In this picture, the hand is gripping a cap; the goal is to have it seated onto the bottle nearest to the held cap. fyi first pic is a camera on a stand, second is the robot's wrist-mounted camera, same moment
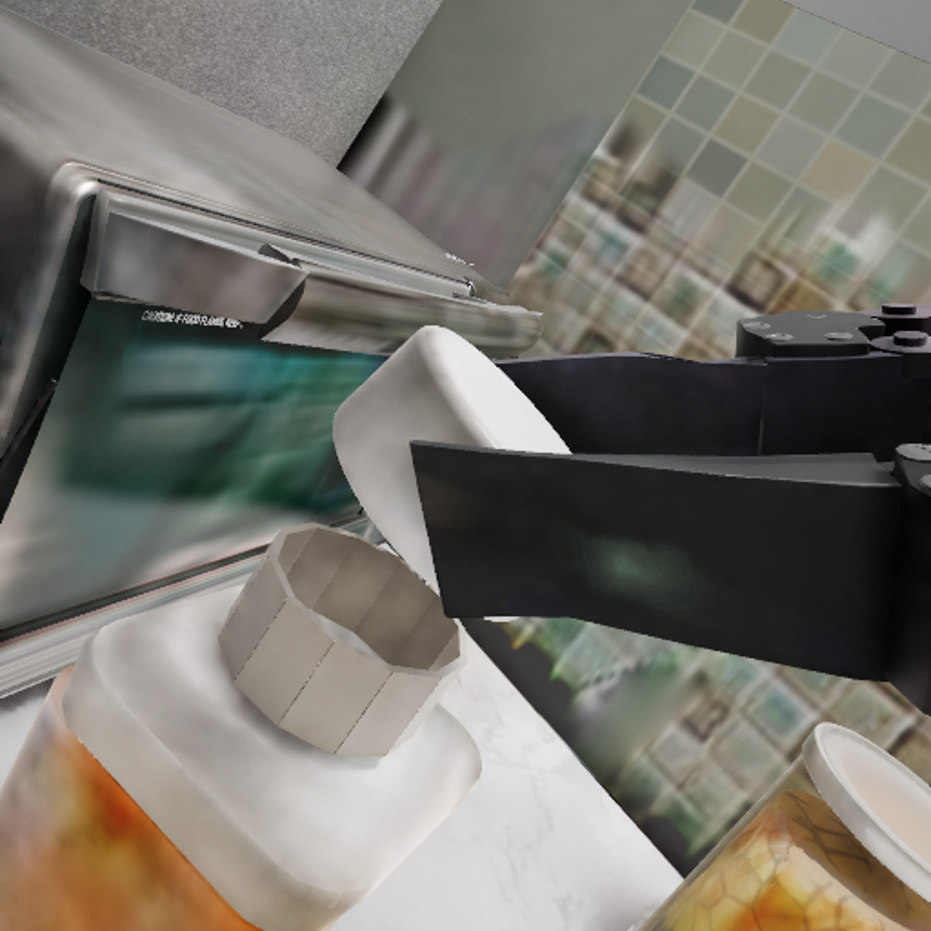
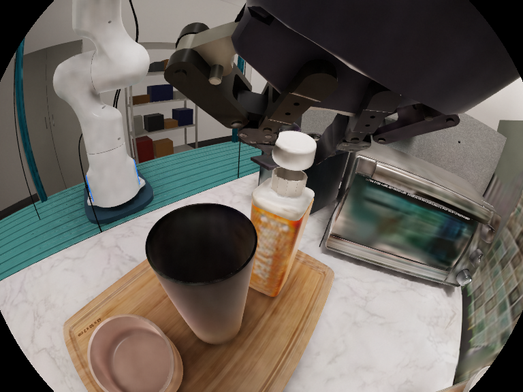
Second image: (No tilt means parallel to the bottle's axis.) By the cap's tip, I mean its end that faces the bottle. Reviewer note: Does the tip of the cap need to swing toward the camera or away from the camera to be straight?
The tip needs to swing 15° toward the camera.
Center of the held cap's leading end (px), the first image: (427, 512)
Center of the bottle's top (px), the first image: (373, 595)
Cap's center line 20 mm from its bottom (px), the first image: (523, 431)
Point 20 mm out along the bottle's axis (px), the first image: (438, 498)
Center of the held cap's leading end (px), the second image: (292, 158)
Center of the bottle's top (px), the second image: (290, 173)
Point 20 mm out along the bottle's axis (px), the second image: (293, 155)
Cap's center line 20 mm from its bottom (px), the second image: (295, 141)
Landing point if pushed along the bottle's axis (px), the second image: (290, 173)
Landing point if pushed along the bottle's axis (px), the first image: (372, 594)
